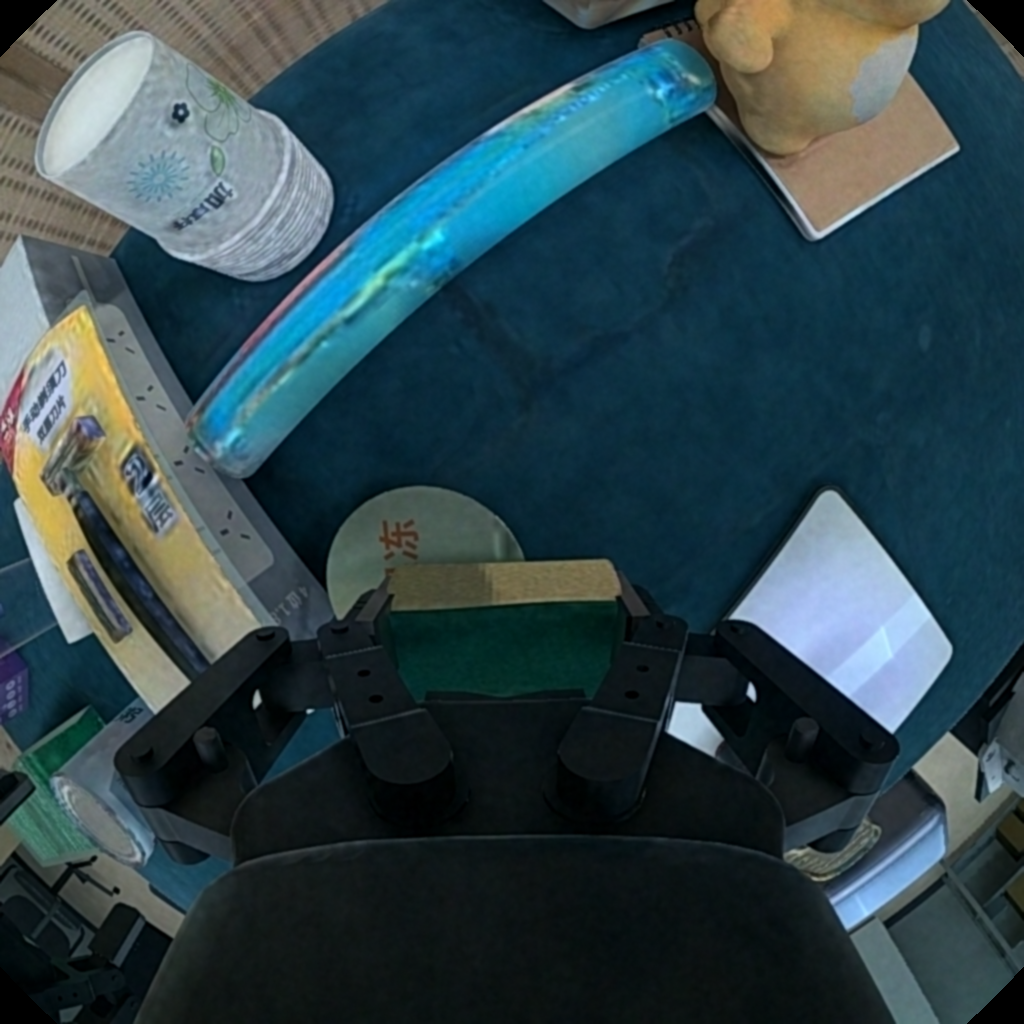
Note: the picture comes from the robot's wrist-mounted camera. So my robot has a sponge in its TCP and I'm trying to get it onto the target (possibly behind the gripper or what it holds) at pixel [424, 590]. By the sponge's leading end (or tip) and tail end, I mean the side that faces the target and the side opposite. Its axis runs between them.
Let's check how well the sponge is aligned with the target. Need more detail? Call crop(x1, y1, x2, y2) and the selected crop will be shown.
crop(250, 340, 790, 880)
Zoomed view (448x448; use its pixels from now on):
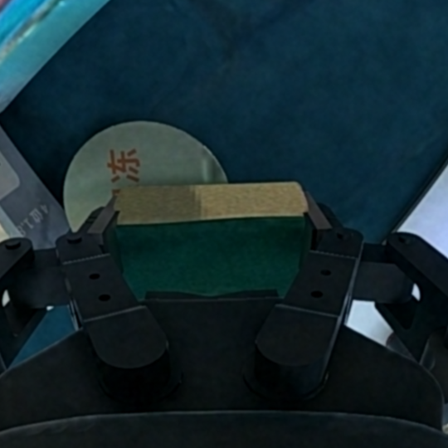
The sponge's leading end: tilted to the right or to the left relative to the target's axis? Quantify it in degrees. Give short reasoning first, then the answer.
Leading end at [215, 283]
10 mm back along its center line: [216, 298]
If it were straight, that would be at [216, 295]
The difference has a component of 1.5 px to the right
At about 2.21 px/mm, that's 1.5 / 2.21 = 0.7 mm
Its tail end leans asin(0.7 / 10) = 4° that way, so its leading end points to the left
Final answer: 4° left
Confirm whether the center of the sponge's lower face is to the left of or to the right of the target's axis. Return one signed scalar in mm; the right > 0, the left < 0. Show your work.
Leading end at [215, 283], target at [144, 207]
Gap along the axis ≈ 12.6 mm
Pushed straight on, it lands at [215, 269]
Its miss has a component of 81.3 px to the right
Scale that way ≈ 2.07 px/mm
Offset = 81.3 / 2.07 = 39.3 mm
Final answer: 39.3
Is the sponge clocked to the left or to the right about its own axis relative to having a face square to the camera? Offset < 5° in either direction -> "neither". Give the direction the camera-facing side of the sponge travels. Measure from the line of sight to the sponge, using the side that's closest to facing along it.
neither
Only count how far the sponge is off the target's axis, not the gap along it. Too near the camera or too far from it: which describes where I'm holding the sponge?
Too far from it.
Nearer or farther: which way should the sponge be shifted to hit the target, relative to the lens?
Nearer
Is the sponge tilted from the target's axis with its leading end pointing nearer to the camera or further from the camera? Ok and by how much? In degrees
12° nearer
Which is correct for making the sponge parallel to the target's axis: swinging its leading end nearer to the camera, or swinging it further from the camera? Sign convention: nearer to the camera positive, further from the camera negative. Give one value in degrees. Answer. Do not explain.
-12
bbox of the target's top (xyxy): [63, 121, 231, 280]
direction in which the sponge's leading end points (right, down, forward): [-0.03, -0.42, 0.91]
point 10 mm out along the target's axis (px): [140, 216]
